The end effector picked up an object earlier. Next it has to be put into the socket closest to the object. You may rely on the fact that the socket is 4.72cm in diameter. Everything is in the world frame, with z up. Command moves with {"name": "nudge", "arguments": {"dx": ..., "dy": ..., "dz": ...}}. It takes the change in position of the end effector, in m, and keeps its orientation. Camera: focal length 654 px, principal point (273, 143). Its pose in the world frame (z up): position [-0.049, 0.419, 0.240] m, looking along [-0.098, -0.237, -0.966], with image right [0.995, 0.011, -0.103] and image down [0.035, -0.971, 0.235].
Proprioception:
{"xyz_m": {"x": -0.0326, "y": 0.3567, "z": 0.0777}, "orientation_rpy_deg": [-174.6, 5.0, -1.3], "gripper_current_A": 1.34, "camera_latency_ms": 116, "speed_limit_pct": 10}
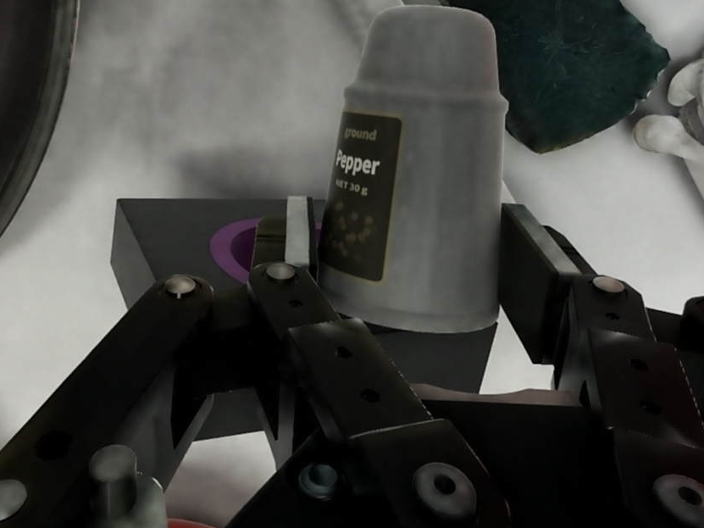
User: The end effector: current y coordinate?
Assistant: 0.3567 m
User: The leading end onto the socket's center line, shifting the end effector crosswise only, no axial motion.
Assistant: {"name": "nudge", "arguments": {"dx": -0.0232, "dy": 0.0035, "dz": -0.0275}}
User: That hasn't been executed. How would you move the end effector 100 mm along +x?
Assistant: {"name": "nudge", "arguments": {"dx": 0.1000, "dy": 0.0000, "dz": 0.0000}}
